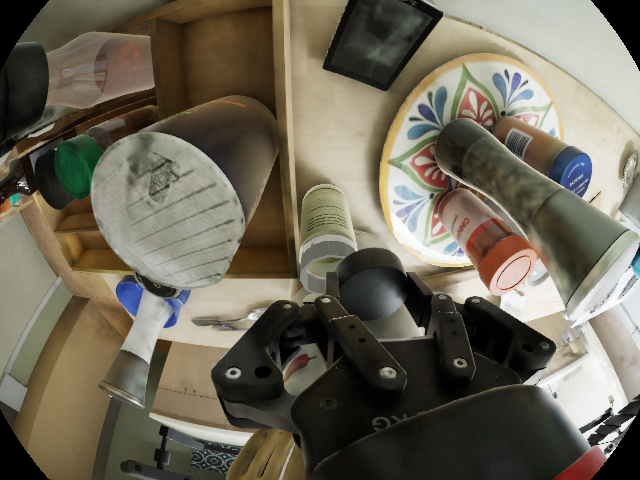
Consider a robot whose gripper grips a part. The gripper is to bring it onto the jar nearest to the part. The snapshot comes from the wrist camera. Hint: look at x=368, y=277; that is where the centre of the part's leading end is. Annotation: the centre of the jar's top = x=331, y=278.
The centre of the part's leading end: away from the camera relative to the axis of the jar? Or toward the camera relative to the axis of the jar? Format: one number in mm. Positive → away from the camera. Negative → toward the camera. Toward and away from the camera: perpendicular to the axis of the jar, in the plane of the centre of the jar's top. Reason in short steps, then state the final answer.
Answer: Leading end at x=368, y=277, jar at x=331, y=278
Gap along the axis ≈ 4.6 mm
Pushed straight on, it lands at x=367, y=272
Its miss has a component of 0.0 px toward the camera
Scale that way ≈ 0.97 px/mm
Offset = 0.0 / 0.97 = 0.0 mm
Answer: 0.0

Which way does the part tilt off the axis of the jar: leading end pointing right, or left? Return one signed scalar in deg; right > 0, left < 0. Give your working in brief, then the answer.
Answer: Leading end at x=368, y=277
20 mm back along its center line: x=373, y=297
If it were straight, that would be at x=373, y=299
The difference has a component of 0.5 px right
At about 1.56 px/mm, that's 0.5 / 1.56 = 0.3 mm
Its back end leans asin(0.3 / 20) = 1° that way, so its leading end points left
Answer: -1

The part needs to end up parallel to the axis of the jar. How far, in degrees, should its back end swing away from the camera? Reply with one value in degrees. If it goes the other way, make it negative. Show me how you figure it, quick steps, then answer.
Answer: If it were straight, the part would be seen about 48° from end-on
It's seen about 42° from end-on
Its back end leans 48 - 42 = 6° toward the camera, so its leading end points away from the camera
Answer: 6

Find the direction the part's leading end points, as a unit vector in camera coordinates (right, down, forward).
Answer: [-0.03, -0.52, 0.85]

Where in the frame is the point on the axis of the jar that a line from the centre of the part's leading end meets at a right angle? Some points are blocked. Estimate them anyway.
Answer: x=331, y=283
